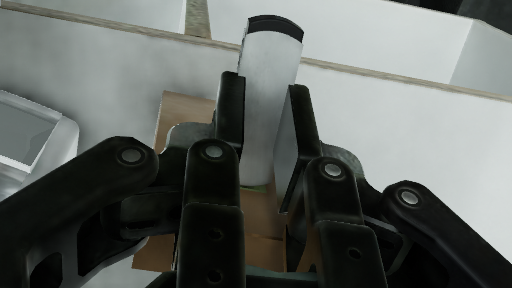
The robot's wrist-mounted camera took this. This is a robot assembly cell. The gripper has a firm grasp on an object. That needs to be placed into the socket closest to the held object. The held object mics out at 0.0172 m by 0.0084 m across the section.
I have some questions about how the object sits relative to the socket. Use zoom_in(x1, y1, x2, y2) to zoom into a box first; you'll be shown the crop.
zoom_in(70, 0, 340, 270)
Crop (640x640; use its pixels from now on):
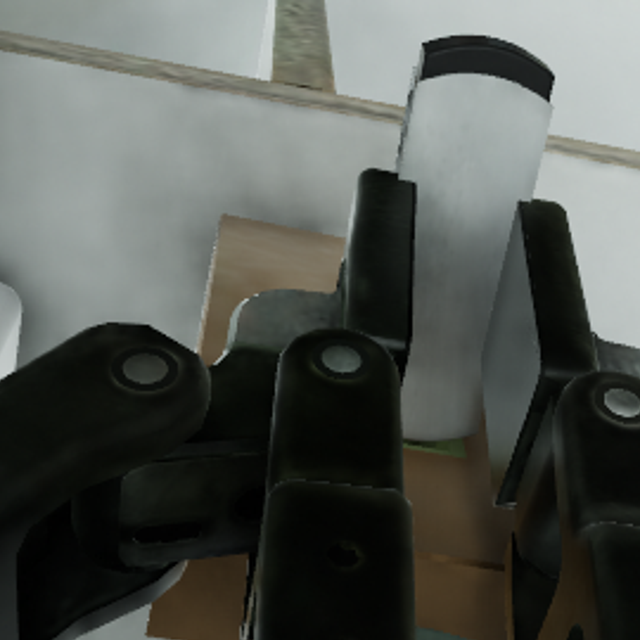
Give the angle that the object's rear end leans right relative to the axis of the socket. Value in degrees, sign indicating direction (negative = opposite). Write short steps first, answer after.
Leading end at (410, 435)
50 mm back along its center line: (483, 88)
If it were straight, that would be at (504, 94)
The difference has a component of 21.4 px left
At about 7.98 px/mm, that's 21.4 / 7.98 = 2.7 mm
Its rear end leans asin(2.7 / 50) = 3° that way, so its leading end points right
So: -3
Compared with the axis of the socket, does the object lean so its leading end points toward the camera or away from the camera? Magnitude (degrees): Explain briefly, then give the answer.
If it were straight, the object would be seen about 62° from end-on
It's seen about 62° from end-on
Its rear end leans 62 - 62 = 0°
So: 0°
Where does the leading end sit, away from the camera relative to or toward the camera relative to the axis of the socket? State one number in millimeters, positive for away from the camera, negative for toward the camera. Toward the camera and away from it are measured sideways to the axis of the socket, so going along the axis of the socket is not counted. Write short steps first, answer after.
Leading end at (410, 435), socket at (385, 424)
Gap along the axis ≈ 0.4 mm
Pushed straight in, it lands at (409, 438)
Its miss has a component of 7.1 px toward the camera
Scale that way ≈ 3.3 px/mm
Offset = 7.1 / 3.3 = 2.2 mm
So: -2.2
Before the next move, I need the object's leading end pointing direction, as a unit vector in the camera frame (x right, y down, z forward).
[-0.19, 0.90, 0.39]
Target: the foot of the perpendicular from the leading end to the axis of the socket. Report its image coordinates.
(385, 421)
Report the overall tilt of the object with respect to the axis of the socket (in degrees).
3°
